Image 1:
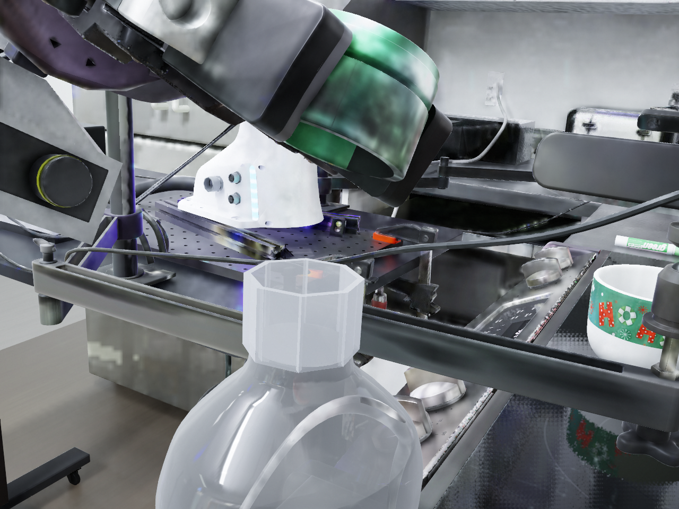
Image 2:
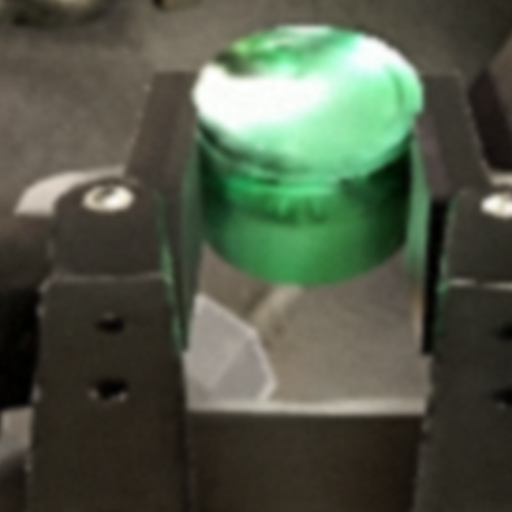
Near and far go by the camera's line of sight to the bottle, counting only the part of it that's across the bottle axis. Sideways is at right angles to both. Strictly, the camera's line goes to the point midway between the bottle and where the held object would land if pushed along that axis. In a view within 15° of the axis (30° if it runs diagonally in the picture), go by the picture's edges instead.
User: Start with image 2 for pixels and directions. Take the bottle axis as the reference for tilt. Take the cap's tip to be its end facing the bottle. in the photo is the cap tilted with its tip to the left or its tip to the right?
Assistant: right

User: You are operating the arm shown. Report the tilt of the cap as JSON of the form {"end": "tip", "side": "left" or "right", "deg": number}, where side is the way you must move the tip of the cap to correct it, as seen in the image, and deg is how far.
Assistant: {"end": "tip", "side": "left", "deg": 24.9}

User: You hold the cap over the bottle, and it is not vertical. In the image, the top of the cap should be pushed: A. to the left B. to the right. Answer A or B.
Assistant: B

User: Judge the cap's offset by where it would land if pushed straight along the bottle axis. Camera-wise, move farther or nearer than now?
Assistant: Nearer
